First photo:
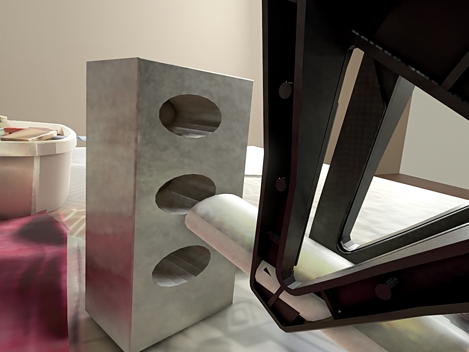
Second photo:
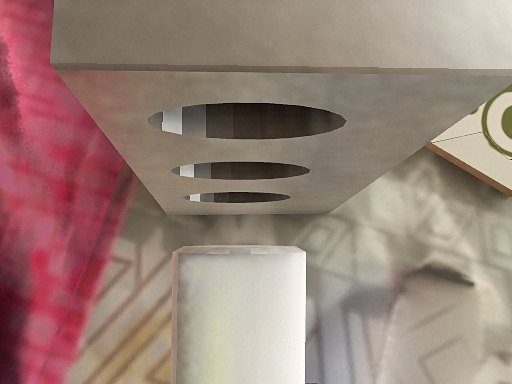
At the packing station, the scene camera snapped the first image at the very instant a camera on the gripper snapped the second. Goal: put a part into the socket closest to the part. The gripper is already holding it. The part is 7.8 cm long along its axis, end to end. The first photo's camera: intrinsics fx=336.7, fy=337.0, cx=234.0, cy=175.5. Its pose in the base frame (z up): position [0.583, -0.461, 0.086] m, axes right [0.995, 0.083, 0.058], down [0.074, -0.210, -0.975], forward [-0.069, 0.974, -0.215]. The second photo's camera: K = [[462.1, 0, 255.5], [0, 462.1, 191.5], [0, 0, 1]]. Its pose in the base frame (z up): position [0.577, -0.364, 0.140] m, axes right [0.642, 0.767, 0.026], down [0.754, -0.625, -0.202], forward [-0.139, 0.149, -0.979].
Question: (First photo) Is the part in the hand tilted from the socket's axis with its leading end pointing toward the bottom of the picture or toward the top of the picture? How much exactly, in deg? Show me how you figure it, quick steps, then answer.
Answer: Leading end at (214, 211)
50 mm back along its center line: (358, 307)
If it were straight, that would be at (369, 270)
The difference has a component of 39.5 px toward the bottom of the picture
At about 4.58 px/mm, that's 39.5 / 4.58 = 8.6 mm
Its rear end leans asin(8.6 / 50) = 10° that way, so its leading end points toward the top of the picture
=> up, 10°
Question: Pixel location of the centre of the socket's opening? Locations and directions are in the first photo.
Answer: (188, 194)
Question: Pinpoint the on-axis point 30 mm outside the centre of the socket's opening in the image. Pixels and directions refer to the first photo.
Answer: (254, 217)
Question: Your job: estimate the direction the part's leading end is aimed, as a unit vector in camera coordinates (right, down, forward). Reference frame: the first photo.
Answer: [-0.68, -0.36, 0.63]
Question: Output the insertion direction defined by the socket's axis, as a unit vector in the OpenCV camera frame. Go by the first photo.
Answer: [-0.72, -0.19, 0.66]
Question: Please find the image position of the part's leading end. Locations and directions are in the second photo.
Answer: (240, 245)
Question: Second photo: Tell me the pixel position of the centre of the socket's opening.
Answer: (241, 171)
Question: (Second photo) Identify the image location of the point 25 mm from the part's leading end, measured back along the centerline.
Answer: (238, 378)
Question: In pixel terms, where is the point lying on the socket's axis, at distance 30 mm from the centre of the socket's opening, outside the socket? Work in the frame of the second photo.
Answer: (243, 335)
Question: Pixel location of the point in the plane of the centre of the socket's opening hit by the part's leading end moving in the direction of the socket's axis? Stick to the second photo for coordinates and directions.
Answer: (239, 174)
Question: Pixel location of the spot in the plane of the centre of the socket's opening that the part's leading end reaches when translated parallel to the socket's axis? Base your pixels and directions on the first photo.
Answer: (186, 200)
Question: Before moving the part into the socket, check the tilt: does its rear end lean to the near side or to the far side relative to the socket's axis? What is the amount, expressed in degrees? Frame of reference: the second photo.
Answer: far side, 10°
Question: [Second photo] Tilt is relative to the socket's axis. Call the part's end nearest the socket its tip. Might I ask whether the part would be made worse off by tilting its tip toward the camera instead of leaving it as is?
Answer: Yes
